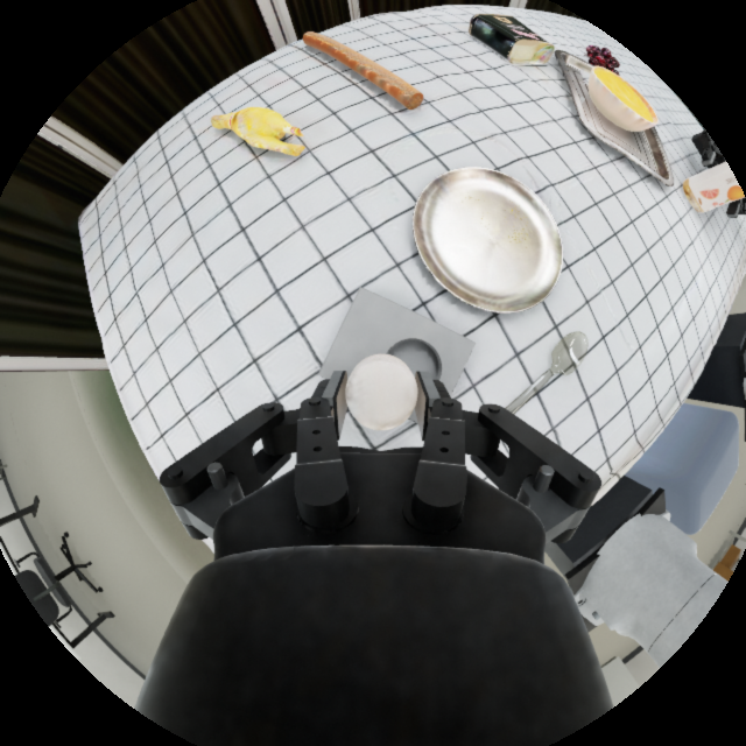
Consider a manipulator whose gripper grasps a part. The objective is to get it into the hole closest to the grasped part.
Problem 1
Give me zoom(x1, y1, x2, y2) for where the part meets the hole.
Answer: zoom(300, 310, 480, 490)
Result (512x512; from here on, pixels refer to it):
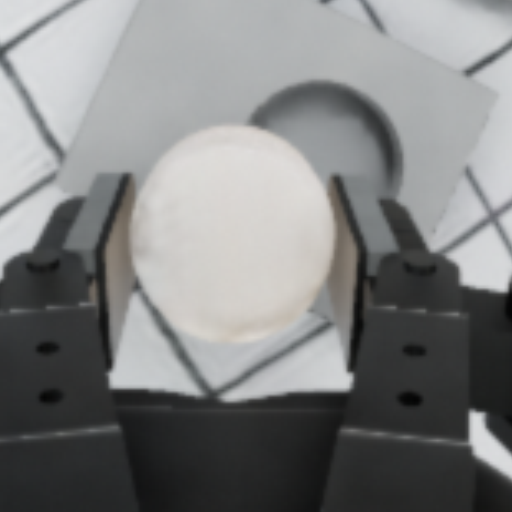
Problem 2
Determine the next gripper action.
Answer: Tilt the part's back end 7 deg up in the image, pivoting on its leading end. Shift the part 20.5 mm right and 9.2 mm up in the image. Then slide it straight in.
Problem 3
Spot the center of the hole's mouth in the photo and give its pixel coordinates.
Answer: (319, 169)
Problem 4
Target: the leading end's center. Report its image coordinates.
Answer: (232, 221)
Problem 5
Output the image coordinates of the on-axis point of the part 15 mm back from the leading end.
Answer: (231, 240)
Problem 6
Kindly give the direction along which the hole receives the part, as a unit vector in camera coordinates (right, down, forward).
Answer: [0.05, -0.05, 1.00]
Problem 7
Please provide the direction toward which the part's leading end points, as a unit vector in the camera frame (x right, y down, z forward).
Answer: [0.03, -0.17, 0.98]
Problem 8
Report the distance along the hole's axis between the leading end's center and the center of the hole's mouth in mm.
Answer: Can't tell exactly from nearly end-on: roughly 17 to 38 mm. A side view would settle it.
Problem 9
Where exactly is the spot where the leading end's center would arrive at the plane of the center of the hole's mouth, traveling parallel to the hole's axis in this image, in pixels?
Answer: (235, 207)
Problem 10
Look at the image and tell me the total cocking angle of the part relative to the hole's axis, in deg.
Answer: 7
